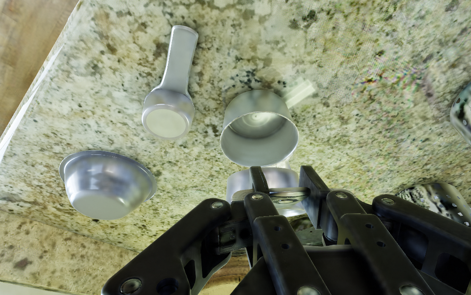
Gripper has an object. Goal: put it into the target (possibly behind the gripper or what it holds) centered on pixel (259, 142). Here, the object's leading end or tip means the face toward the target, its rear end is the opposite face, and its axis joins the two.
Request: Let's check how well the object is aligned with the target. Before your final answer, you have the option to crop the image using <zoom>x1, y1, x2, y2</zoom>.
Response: <zoom>160, 50, 350, 240</zoom>
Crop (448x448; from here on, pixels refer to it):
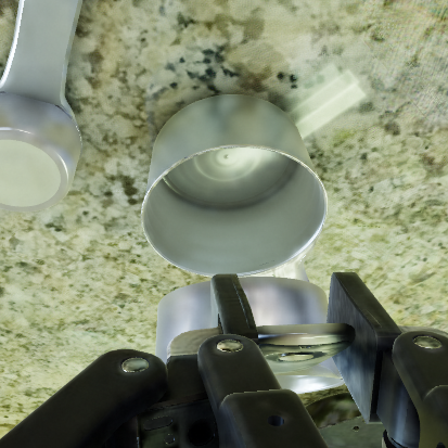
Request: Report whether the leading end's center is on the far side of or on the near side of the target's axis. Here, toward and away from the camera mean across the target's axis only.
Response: near side
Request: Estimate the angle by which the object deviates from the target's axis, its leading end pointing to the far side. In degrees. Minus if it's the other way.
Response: -23
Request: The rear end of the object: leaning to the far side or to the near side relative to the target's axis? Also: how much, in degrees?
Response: far side, 23°
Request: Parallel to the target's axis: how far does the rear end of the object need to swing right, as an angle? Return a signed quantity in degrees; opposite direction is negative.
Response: 2
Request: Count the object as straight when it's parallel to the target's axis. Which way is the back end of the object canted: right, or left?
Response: It's canted left.
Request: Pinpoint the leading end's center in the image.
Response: (240,298)
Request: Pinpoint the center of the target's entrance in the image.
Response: (234,218)
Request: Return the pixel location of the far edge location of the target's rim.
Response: (240,275)
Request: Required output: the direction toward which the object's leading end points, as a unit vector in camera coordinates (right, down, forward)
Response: [-0.04, -0.93, 0.35]
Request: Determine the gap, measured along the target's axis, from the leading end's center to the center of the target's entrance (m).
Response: 0.0530 m
